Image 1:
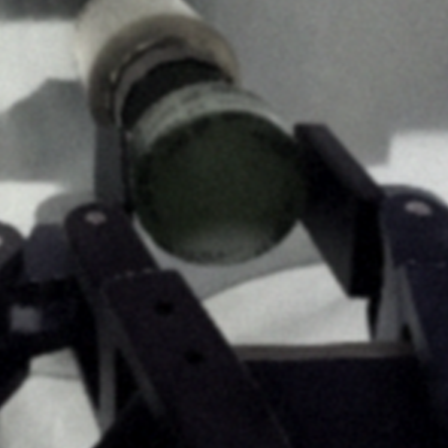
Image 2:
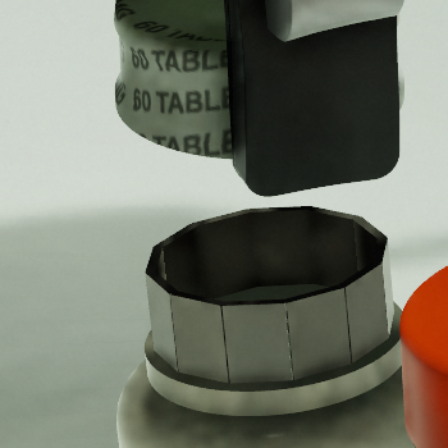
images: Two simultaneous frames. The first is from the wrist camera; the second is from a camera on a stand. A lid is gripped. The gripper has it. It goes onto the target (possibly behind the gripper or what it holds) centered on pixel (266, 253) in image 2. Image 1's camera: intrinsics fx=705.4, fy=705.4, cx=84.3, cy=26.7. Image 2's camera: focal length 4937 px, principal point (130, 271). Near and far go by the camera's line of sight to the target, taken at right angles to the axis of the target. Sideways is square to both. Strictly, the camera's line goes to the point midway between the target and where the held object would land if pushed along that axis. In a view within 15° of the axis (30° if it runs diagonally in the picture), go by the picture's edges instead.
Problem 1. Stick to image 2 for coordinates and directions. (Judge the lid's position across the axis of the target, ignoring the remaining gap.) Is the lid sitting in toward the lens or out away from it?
out

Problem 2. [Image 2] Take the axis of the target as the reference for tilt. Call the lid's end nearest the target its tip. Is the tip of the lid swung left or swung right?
It's swung left.

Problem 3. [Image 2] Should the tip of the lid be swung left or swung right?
It should be swung right.

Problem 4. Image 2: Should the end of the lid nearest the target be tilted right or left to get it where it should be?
right

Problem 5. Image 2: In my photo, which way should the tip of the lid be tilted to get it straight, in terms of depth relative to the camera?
Toward the camera

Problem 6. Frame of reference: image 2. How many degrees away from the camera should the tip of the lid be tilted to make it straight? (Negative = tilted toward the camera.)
-3°

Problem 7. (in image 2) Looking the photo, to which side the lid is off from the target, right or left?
Right

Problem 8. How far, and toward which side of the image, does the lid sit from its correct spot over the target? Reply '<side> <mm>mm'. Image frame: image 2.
right 2mm

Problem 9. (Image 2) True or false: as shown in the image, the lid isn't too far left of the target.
True
